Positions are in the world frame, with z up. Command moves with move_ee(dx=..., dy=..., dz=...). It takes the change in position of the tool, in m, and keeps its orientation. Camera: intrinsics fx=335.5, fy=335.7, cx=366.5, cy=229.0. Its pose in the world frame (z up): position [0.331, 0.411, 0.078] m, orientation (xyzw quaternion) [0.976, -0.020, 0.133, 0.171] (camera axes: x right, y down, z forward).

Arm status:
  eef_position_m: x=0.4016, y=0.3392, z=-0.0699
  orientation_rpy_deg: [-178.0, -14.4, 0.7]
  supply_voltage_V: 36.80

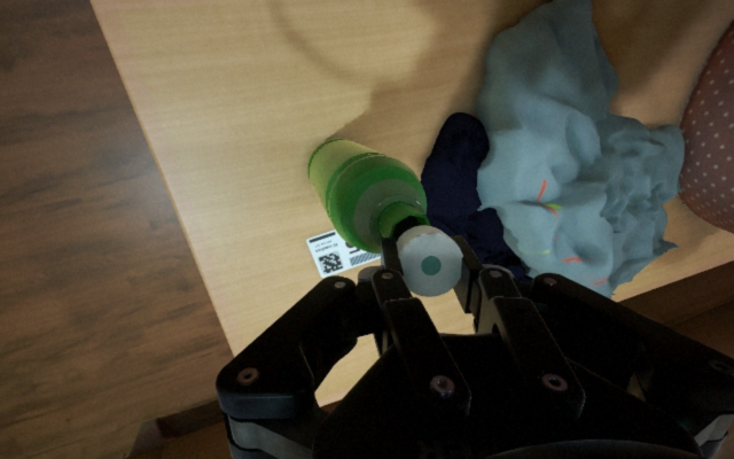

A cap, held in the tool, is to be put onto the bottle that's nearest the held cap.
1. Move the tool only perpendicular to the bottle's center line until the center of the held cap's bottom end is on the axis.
move_ee(dx=-0.0038, dy=0.0081, dz=0.0000)
